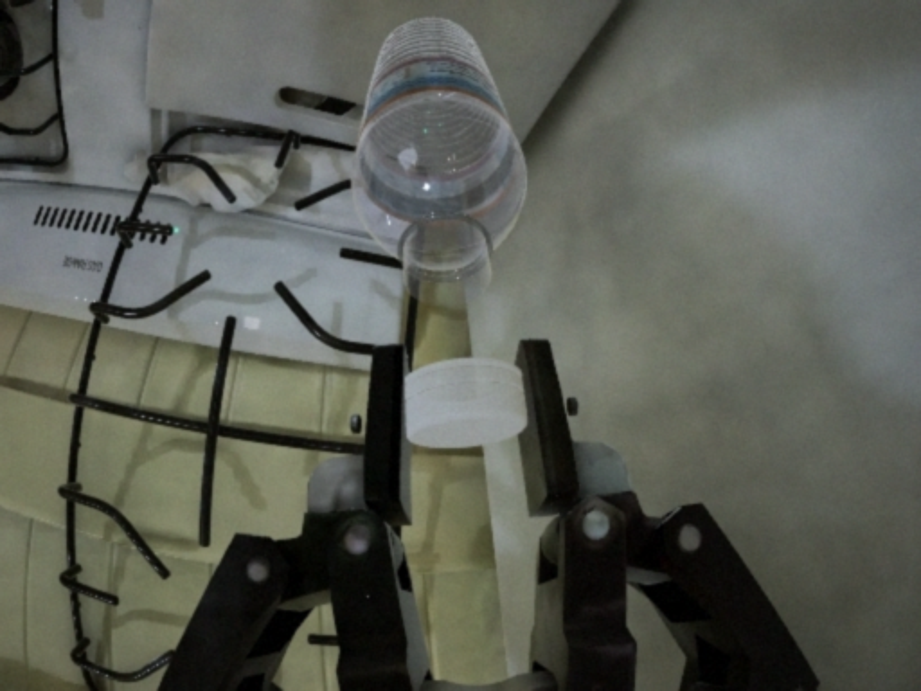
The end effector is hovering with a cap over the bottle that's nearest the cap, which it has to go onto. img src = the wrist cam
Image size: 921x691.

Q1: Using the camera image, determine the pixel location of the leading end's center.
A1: (461, 383)

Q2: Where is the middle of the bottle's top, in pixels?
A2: (445, 252)

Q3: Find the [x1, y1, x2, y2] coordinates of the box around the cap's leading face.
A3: [400, 357, 522, 404]

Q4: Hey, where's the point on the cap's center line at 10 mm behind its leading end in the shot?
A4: (465, 424)

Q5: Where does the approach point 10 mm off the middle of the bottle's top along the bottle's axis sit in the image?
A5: (447, 277)

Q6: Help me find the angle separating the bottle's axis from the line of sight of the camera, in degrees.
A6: 44.7

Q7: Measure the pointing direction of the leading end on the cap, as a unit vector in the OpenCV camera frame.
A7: [-0.10, -0.89, 0.45]

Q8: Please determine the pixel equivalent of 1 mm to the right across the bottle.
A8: 3.4

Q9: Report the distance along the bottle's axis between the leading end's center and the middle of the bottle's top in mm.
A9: 43.4 mm

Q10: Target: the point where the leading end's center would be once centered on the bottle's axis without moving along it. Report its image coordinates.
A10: (458, 384)

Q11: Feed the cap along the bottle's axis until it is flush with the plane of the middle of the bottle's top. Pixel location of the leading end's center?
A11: (448, 251)

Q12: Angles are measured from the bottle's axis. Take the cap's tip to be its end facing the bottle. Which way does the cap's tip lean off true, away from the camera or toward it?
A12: Toward

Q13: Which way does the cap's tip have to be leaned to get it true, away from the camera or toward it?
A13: Away
